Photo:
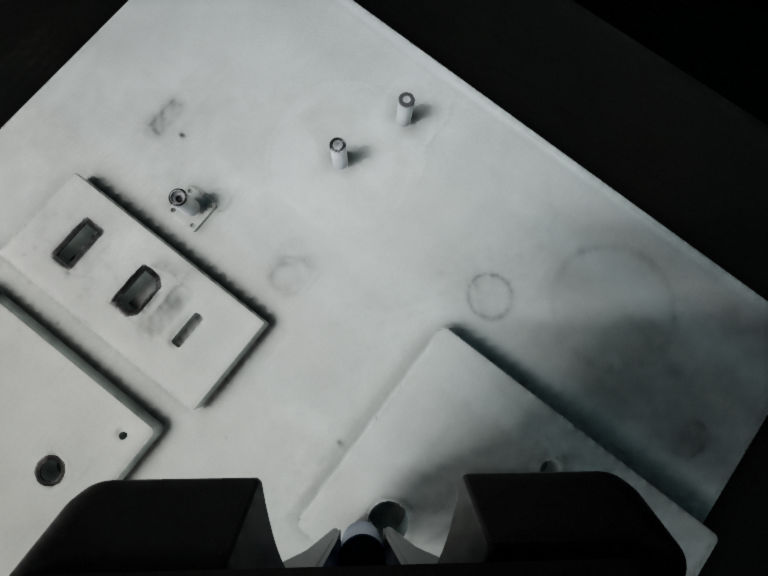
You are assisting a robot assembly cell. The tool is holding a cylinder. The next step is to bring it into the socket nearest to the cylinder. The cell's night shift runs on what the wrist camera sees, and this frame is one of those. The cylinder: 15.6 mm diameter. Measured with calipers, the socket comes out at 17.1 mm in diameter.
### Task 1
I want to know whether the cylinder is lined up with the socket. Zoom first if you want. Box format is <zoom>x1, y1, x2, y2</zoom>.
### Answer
<zoom>260, 396, 440, 576</zoom>
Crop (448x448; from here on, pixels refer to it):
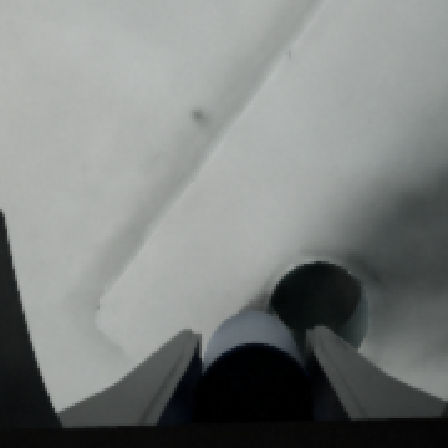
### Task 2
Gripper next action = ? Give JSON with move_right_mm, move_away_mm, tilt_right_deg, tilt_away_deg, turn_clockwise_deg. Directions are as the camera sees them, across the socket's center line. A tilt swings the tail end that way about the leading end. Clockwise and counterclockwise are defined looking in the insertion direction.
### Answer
{"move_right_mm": 11.5, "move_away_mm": -4.3, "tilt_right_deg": -2, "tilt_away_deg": 17, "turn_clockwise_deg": 0}
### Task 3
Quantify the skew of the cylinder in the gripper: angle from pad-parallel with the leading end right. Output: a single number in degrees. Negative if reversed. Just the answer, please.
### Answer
-1
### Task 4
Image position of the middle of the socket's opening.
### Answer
(318, 316)
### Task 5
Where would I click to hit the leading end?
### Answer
(251, 364)
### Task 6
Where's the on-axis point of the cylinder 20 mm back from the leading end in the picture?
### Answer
(252, 382)
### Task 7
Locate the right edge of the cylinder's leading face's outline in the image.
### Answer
(298, 361)
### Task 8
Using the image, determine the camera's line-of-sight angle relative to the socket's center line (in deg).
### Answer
22
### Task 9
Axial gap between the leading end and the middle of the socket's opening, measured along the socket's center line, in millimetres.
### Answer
6.3 mm
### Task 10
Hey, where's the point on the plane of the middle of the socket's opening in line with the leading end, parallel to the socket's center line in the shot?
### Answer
(251, 347)
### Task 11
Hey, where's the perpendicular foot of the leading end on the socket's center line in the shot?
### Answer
(320, 332)
